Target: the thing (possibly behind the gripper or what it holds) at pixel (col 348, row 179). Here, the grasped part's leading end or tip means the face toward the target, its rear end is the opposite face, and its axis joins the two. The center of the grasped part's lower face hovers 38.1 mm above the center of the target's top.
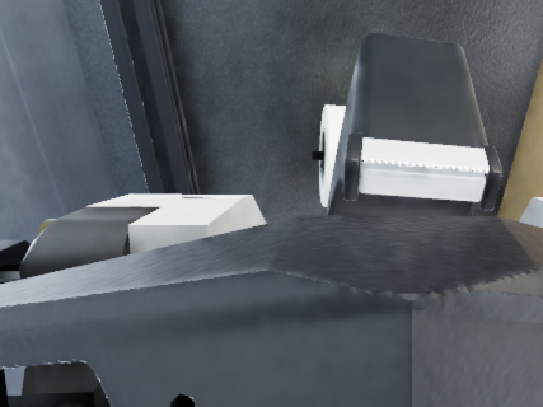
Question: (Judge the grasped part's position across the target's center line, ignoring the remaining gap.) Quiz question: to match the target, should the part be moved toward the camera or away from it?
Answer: Toward it

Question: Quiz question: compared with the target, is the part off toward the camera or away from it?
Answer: Away from it

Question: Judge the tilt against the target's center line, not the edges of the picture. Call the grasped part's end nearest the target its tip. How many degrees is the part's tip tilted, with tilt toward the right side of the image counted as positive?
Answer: 12°

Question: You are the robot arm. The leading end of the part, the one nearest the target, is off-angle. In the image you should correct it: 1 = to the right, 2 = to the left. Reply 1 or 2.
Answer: 2

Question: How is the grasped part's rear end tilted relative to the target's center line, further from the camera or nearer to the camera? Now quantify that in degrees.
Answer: 8° further

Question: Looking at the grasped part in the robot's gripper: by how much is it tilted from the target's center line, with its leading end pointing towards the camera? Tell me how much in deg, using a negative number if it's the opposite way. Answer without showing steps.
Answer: 8

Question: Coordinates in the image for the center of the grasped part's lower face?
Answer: (389, 220)

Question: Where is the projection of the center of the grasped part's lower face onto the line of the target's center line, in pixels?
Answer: (359, 222)

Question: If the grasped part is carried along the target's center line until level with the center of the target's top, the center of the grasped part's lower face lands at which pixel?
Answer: (374, 177)
